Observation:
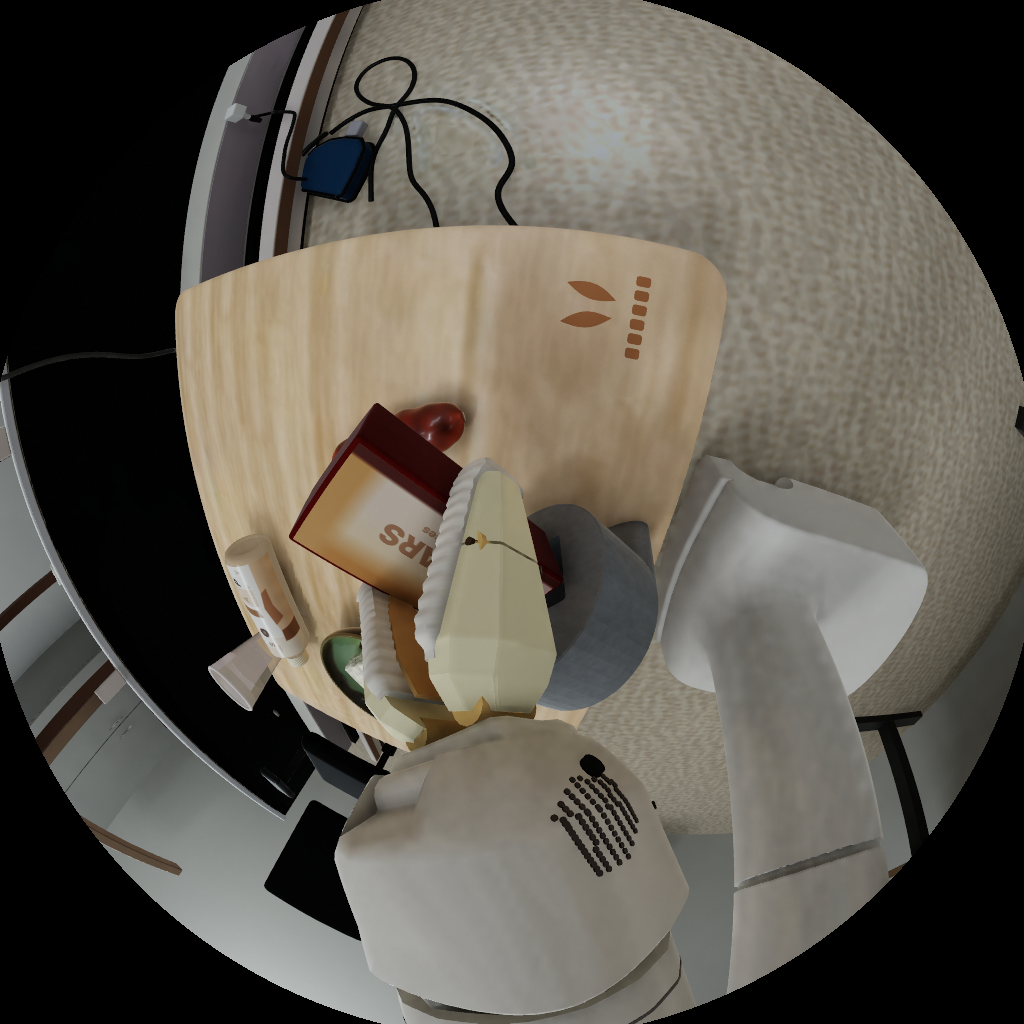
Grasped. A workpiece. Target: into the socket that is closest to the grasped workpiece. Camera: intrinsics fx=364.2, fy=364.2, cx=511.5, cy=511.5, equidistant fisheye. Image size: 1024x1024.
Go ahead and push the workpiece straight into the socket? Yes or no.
No. Tilt the workpiece's tail end 4.0° away from the camera, pivoting on its leading end. Turn it 12.4° clockwise, as seen from its tail end. Then slide it straight in.
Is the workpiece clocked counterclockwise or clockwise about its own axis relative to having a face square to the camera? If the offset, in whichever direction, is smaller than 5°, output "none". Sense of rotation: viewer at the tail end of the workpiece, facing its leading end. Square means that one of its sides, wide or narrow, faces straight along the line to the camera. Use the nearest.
Clockwise
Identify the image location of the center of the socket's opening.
(520, 589)
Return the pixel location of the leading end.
(515, 587)
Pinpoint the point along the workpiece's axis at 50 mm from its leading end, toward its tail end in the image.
(446, 544)
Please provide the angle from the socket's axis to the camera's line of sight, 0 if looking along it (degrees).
55.8°
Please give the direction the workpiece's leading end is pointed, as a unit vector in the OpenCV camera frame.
[0.69, 0.53, 0.50]
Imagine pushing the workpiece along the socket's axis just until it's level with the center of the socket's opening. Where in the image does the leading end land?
(519, 589)
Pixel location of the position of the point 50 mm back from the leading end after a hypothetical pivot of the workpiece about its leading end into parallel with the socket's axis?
(444, 543)
